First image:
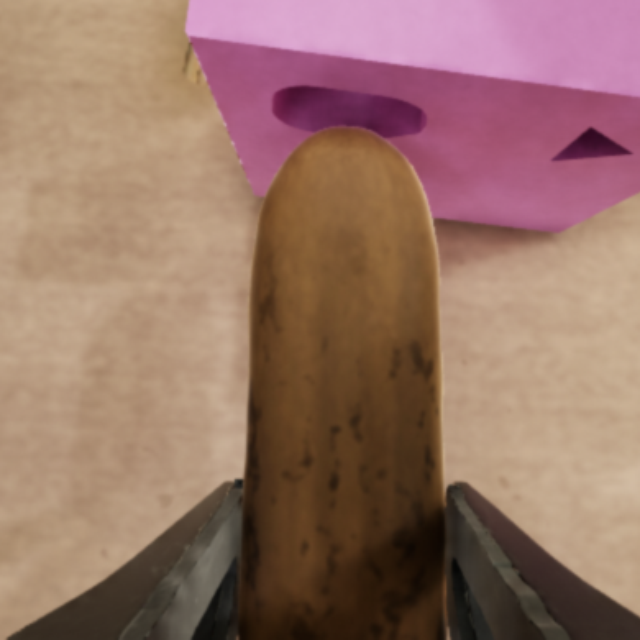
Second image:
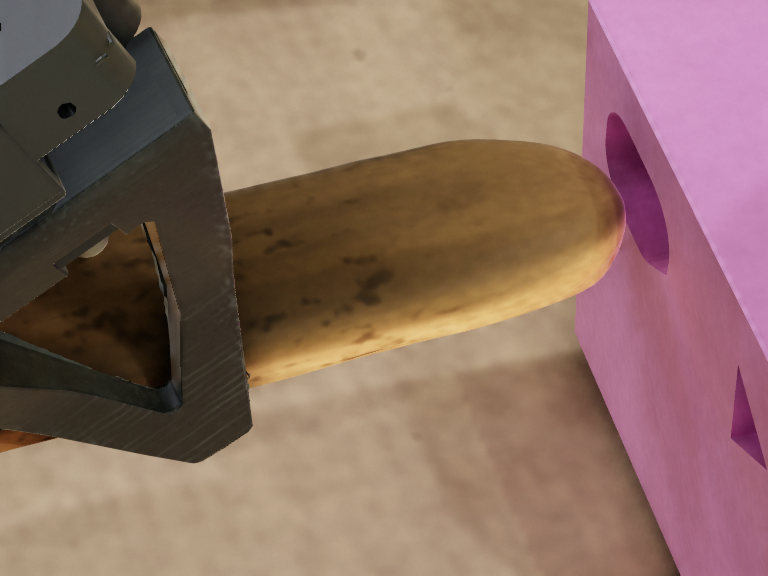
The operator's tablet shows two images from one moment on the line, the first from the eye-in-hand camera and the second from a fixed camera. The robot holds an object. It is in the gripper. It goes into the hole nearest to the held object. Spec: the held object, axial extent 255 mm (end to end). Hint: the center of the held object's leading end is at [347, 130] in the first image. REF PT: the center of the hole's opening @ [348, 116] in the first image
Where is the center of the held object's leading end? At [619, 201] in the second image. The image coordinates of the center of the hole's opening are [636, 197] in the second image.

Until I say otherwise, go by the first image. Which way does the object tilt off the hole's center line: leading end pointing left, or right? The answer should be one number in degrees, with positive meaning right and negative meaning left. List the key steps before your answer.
Leading end at [347, 130]
50 mm back along its center line: [344, 369]
If it were straight, that would be at [320, 368]
The difference has a component of 24.2 px right
At about 5.02 px/mm, that's 24.2 / 5.02 = 4.8 mm
Its back end leans asin(4.8 / 50) = 6° that way, so its leading end points left
Answer: -6
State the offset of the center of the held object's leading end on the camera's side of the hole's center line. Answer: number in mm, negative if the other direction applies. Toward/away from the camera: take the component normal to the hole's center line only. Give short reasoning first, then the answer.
The first image: leading end at [347, 130], hole at [348, 116]
The second image: leading end at [619, 201], hole at [636, 197]
Let g be the gap along the axis, d the offset away from the first image's camera, and s the offset to the right in the first image
s ≈ 0.0 mm
In the first image it looks 2.7 mm out along the axis: 0.89 g + 0.47 d = 2.7
In the second image it looks 0.0 mm across the axis (down is positive): 0.71 d + 0.71 s = 0.0
Solving: g = 3.0 mm, d = 0.0 mm
Answer: 0.0
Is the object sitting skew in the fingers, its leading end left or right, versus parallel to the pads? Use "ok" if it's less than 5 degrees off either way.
ok
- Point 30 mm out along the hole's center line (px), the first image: [332, 256]
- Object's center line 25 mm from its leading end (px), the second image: [478, 236]
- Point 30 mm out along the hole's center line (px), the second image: [461, 232]
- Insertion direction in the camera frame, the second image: [0.97, -0.19, 0.17]
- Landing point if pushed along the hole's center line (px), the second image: [636, 197]
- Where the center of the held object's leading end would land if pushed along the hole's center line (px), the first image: [348, 116]
